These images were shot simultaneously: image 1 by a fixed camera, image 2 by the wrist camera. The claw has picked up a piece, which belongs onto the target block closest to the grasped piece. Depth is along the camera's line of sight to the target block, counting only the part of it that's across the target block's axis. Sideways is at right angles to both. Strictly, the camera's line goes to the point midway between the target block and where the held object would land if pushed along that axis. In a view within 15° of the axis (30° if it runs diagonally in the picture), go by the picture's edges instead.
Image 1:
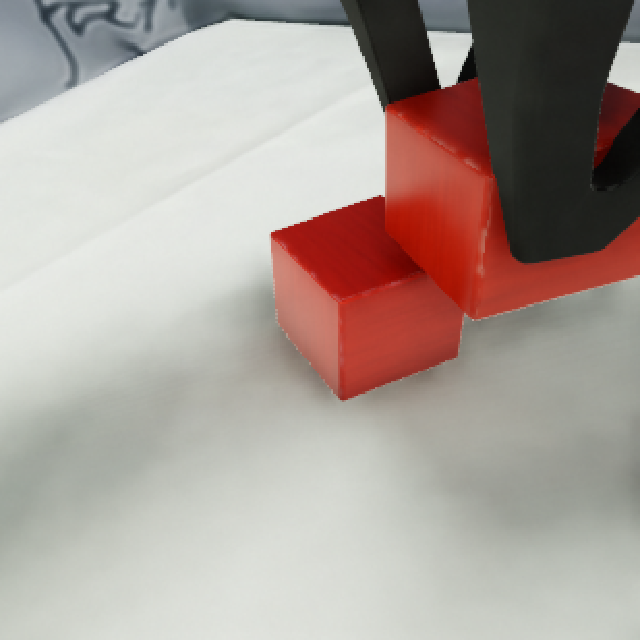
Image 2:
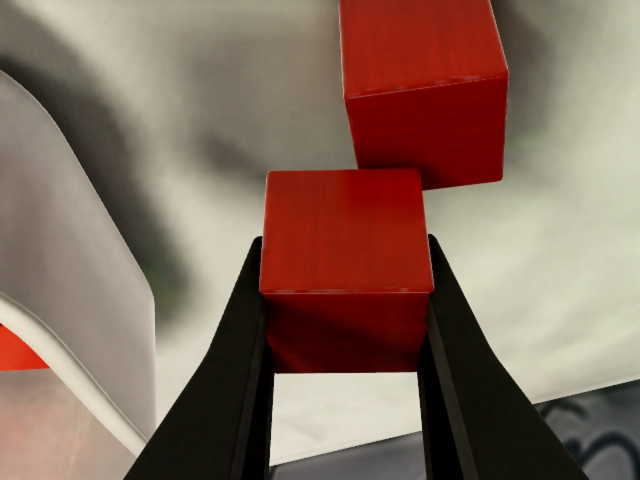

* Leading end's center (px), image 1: [500, 250]
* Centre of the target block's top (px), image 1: [363, 241]
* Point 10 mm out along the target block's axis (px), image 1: [364, 204]
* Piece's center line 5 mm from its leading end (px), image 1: [503, 230]
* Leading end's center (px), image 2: [342, 216]
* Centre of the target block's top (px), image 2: [429, 143]
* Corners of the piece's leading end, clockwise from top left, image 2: [266, 167], [420, 165], [408, 258], [277, 260]
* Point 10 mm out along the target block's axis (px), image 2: [435, 180]
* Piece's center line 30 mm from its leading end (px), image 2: [345, 332]
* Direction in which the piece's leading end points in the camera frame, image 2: [0.00, -0.78, 0.63]
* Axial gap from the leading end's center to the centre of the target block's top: 3 mm
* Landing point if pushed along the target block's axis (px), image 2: [342, 205]
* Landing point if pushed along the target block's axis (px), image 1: [498, 264]
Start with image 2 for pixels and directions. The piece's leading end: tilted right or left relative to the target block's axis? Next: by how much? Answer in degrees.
Right, 1°
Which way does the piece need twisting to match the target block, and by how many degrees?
Counterclockwise, 9°
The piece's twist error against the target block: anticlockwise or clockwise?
The twist error is clockwise.
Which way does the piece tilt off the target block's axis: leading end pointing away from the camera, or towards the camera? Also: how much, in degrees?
Away, 3°
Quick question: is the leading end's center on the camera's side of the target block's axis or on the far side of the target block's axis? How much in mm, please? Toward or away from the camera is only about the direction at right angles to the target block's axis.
Far side, 17 mm
